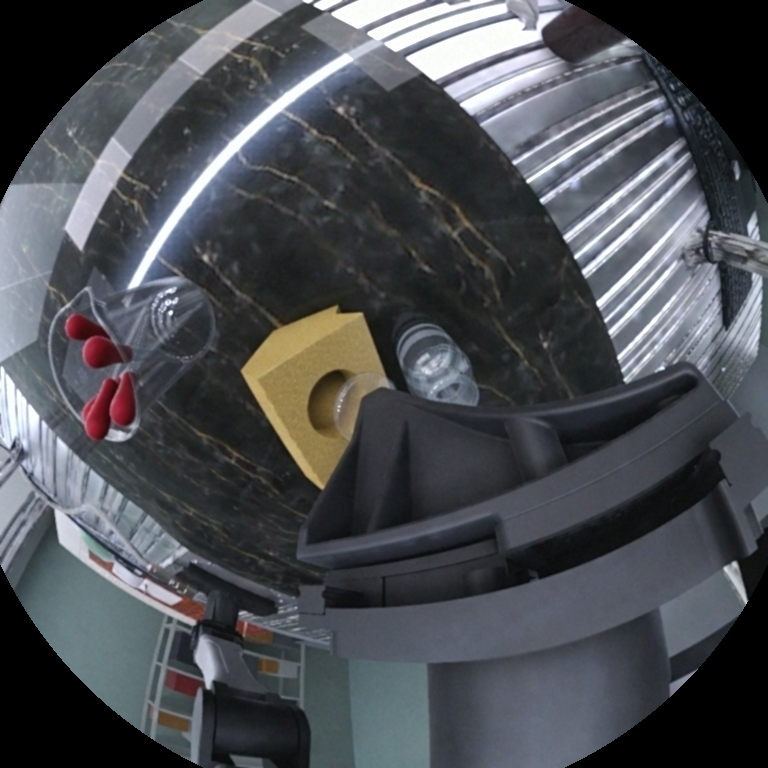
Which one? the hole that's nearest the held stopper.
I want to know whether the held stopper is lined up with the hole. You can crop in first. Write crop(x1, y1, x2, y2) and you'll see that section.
crop(280, 330, 410, 460)
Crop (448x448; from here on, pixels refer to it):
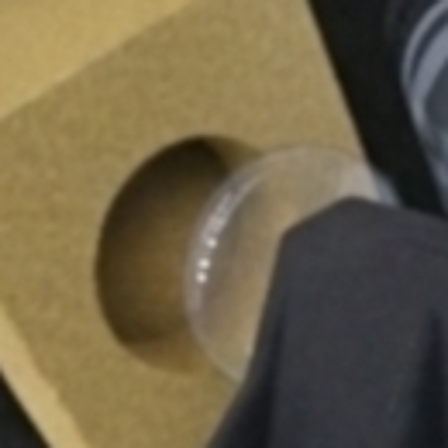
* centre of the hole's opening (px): (203, 256)
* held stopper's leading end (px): (292, 270)
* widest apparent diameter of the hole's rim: 244 px
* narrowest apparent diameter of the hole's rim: 198 px
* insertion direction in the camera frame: [-0.67, -0.16, 0.73]
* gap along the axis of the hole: 19.9 mm
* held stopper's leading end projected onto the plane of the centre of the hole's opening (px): (217, 242)
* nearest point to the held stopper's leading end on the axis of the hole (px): (277, 285)
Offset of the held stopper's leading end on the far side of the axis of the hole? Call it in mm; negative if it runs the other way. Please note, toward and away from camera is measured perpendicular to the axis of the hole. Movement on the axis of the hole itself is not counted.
+1.8
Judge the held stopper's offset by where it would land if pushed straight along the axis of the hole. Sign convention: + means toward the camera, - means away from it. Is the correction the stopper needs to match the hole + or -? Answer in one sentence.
The correction is +.
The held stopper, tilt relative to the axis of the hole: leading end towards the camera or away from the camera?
away
